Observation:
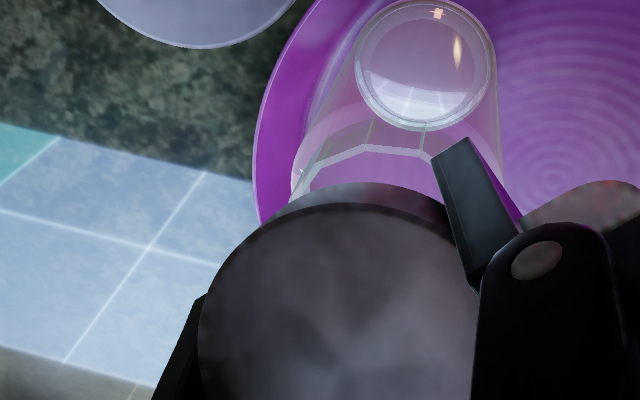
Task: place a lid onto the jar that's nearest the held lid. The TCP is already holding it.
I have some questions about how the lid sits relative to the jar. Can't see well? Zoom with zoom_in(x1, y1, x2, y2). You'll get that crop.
zoom_in(190, 10, 580, 400)
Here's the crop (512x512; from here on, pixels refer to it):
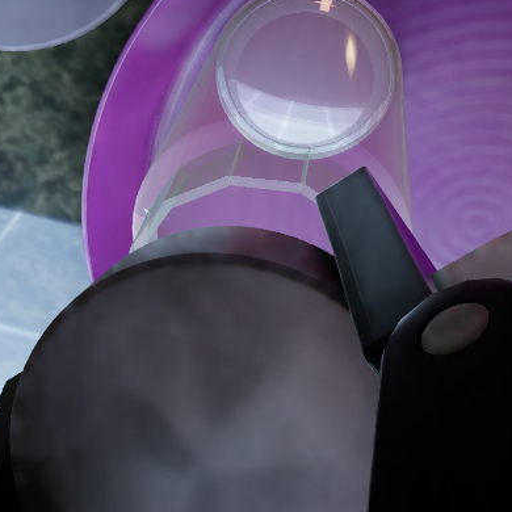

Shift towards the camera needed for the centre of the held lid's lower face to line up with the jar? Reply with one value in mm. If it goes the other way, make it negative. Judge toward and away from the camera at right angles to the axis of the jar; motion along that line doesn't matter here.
0.1

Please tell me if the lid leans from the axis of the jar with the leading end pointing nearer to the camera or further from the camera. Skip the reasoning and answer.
further
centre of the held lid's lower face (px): [232, 408]
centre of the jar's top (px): [255, 295]
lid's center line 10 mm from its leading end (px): [220, 445]
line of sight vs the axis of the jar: 35 deg
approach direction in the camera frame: [0.21, -0.52, 0.83]
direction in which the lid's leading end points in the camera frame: [0.20, -0.21, 0.96]
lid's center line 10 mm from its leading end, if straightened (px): [218, 472]
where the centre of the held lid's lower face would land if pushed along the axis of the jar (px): [256, 296]
